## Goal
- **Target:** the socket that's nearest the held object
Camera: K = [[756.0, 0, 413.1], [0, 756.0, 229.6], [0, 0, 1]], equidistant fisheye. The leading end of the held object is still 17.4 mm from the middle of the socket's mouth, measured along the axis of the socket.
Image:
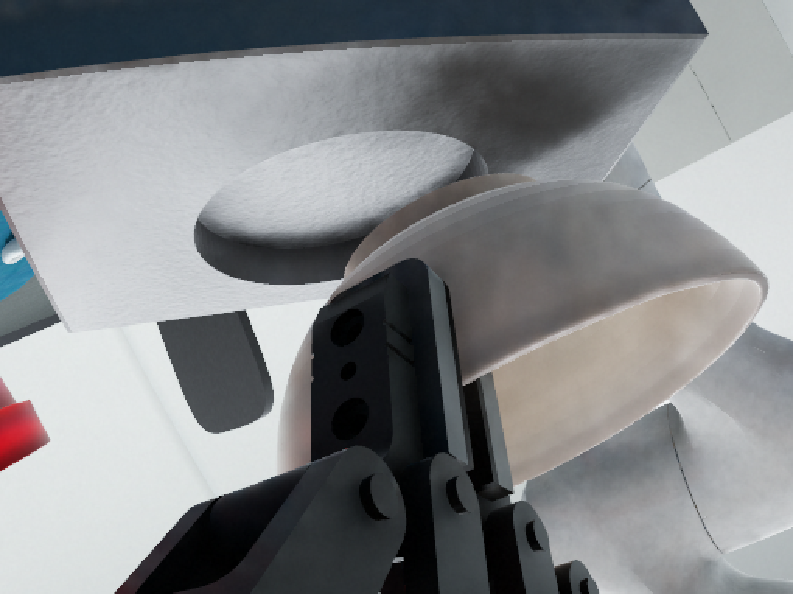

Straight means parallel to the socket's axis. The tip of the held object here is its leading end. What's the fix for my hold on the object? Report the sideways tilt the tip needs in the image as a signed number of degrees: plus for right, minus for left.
9°
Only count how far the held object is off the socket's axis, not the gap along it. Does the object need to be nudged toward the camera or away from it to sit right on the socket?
Away from it
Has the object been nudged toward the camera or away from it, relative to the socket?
Toward it
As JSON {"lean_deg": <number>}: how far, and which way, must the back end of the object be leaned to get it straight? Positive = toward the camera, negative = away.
{"lean_deg": -5}
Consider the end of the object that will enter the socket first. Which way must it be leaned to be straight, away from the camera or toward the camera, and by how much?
Toward the camera, 5°
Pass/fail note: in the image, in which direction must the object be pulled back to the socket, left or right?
Left
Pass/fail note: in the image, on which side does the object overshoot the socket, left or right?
Right
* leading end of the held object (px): [448, 246]
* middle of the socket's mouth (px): [343, 218]
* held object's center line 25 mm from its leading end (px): [490, 328]
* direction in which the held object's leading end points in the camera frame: [-0.38, -0.78, 0.50]
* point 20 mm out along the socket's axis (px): [359, 286]
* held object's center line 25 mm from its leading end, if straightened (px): [475, 337]
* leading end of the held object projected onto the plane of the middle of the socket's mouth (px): [430, 187]
